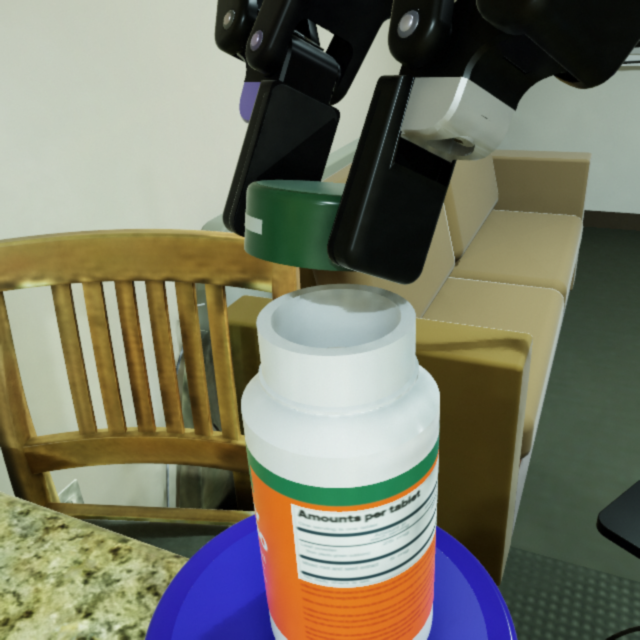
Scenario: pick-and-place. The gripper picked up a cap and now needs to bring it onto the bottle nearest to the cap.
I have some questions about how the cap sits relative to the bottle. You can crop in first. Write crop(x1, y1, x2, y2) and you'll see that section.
crop(220, 150, 530, 460)
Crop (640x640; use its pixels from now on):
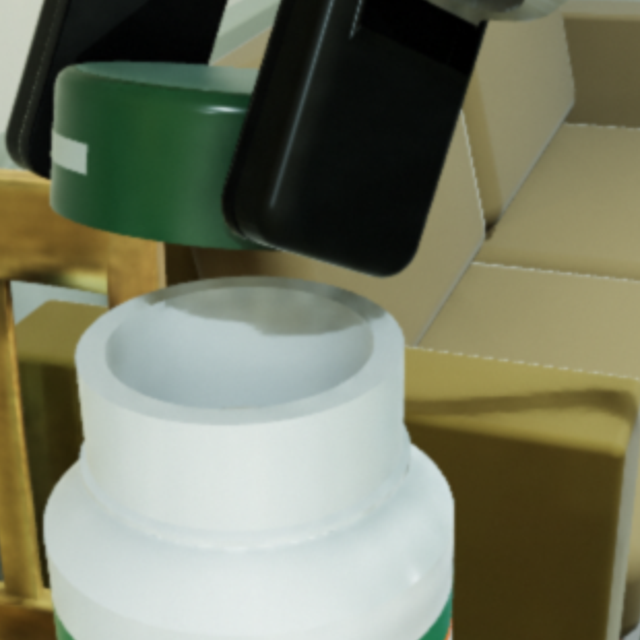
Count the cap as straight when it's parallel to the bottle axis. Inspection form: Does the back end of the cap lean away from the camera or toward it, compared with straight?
The back end leans 11° away from the camera.
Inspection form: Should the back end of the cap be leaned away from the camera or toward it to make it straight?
The back end should be leaned 11° toward the camera.
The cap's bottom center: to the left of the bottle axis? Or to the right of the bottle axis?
Left
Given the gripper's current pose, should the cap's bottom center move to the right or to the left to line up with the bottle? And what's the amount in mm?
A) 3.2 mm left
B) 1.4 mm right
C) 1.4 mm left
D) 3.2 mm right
B
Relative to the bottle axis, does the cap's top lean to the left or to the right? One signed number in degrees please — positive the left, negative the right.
-8
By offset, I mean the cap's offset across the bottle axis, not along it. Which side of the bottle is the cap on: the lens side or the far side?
the far side
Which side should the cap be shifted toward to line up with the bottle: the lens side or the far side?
the lens side
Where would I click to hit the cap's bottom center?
(219, 213)
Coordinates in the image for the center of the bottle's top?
(238, 342)
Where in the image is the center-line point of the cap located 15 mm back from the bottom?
(230, 79)
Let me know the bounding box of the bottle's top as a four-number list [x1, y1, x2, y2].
[76, 276, 403, 425]
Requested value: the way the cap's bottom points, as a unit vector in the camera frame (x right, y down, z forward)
[-0.08, 0.96, 0.28]
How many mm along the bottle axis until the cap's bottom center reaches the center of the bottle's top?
14.1 mm
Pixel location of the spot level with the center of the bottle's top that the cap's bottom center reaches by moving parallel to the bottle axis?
(225, 324)
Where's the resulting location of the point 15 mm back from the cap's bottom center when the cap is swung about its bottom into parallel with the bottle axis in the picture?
(212, 83)
